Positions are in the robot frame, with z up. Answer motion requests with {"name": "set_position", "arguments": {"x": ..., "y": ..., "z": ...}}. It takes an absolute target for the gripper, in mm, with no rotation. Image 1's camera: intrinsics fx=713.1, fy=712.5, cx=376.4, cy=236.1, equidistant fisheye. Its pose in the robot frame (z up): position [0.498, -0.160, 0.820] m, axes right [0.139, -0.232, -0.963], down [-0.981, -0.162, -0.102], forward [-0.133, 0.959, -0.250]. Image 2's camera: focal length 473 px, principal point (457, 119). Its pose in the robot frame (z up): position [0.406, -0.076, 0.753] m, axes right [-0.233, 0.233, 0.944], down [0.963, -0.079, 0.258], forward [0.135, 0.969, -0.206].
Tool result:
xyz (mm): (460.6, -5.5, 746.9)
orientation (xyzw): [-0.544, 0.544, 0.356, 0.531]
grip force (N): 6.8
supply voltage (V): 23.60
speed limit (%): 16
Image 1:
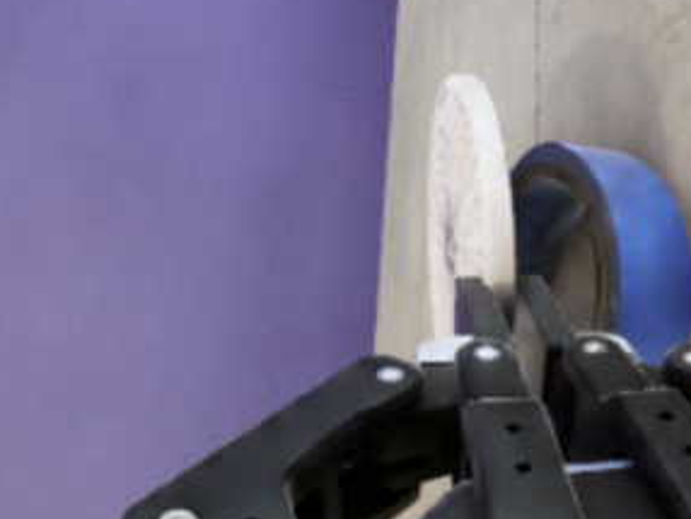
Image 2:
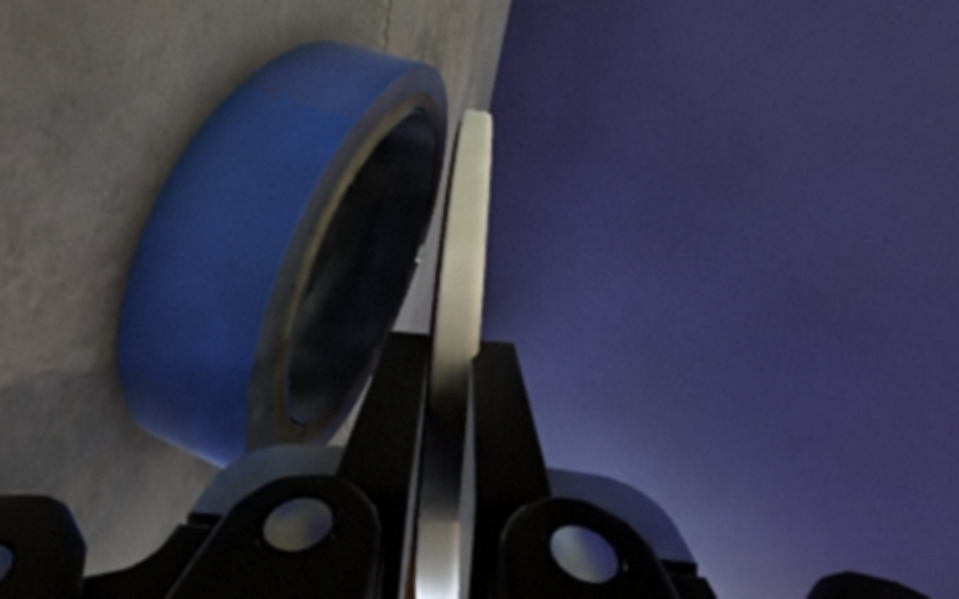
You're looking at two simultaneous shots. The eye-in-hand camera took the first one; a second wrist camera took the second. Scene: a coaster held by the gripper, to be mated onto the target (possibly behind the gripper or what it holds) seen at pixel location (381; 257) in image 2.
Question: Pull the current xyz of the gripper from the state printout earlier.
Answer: (460.6, -5.5, 746.9)
